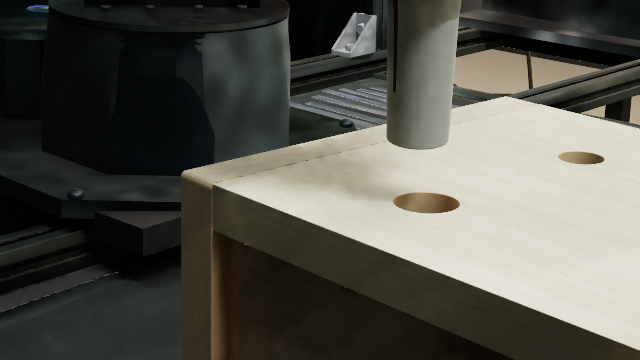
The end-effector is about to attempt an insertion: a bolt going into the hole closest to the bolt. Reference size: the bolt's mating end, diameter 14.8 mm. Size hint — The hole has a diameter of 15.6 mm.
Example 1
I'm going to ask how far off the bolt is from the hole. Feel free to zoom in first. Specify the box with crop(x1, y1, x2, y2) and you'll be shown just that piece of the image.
crop(290, 0, 640, 350)
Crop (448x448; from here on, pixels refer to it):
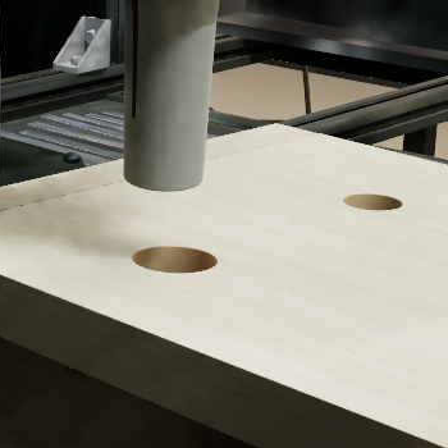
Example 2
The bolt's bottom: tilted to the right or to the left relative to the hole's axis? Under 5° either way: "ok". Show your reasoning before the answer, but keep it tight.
Bottom at (163, 178)
30 mm back along its center line: (170, 16)
If it were straight, that would be at (169, 13)
The difference has a component of 1.0 px to the right
At about 5.75 px/mm, that's 1.0 / 5.75 = 0.2 mm
Its back end leans asin(0.2 / 30) = 0° that way
Answer: ok
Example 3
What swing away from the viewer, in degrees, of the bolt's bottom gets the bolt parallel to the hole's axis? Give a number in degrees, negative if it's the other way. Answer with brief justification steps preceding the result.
Bottom at (163, 178)
30 mm back along its center line: (170, 16)
If it were straight, that would be at (169, 13)
The difference has a component of 2.5 px toward the viewer
At about 1.02 px/mm, that's 2.5 / 1.02 = 2.5 mm
Its back end leans asin(2.5 / 30) = 5° that way, so its bottom points away from the viewer
Answer: -5
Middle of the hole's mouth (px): (174, 259)
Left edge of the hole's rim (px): (131, 257)
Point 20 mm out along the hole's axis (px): (179, 153)
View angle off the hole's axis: 71°
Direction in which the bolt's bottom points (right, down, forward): [-0.02, 0.92, 0.38]
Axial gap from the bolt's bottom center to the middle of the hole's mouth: 15.4 mm
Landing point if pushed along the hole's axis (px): (159, 258)
